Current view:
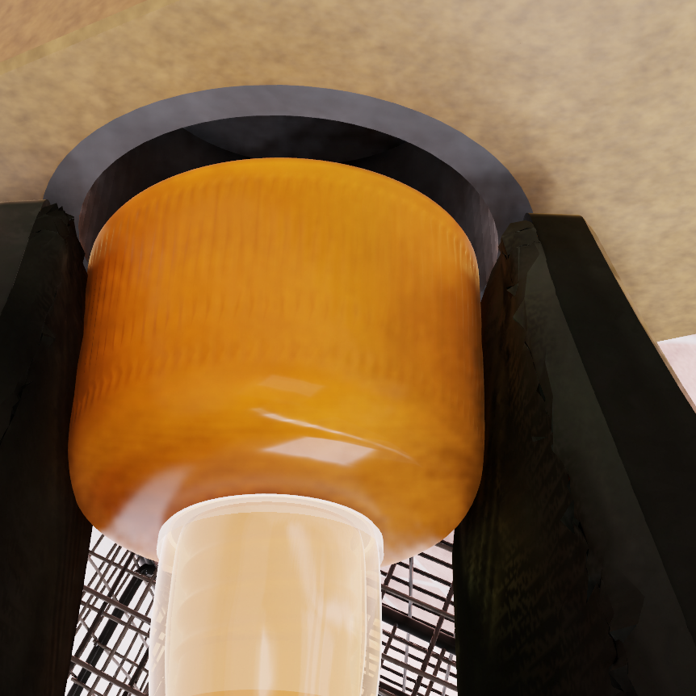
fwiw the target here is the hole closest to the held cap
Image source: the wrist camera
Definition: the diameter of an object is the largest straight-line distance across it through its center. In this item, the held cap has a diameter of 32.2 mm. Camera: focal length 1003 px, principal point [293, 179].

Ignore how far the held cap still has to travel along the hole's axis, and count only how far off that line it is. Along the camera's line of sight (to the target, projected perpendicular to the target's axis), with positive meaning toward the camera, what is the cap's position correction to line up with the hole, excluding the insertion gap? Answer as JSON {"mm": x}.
{"mm": -3.4}
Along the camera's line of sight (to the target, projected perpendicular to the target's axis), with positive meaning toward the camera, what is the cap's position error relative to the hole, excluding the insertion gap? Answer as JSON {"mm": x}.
{"mm": 3.4}
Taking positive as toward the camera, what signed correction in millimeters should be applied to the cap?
-3.4 mm
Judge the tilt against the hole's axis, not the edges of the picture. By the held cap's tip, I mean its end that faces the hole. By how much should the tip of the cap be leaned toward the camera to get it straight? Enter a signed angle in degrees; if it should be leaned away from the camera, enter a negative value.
2.6°
